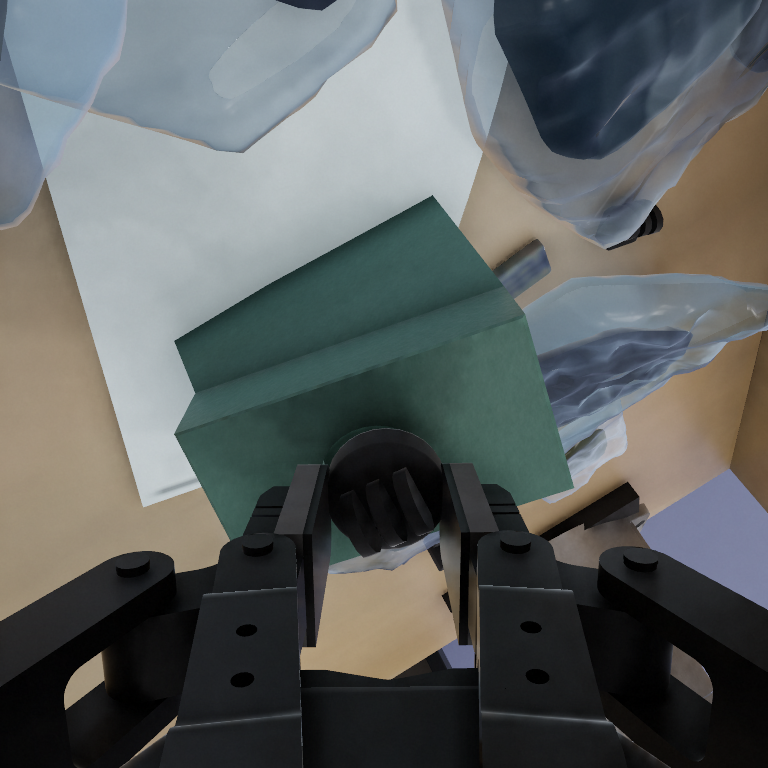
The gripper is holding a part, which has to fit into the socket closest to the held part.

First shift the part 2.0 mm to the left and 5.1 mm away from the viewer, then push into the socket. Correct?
Yes. It's already straight, so go ahead.

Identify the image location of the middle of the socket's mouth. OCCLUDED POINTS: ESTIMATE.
x=377, y=476

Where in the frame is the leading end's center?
x=386, y=479

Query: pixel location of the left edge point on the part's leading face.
x=327, y=482

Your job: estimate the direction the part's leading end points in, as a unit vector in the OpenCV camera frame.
[-0.01, -0.38, 0.92]

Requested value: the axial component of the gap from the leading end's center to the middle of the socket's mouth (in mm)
10.6

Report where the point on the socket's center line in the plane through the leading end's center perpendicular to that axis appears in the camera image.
x=378, y=499

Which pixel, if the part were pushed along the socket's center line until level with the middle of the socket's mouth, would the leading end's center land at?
x=384, y=457
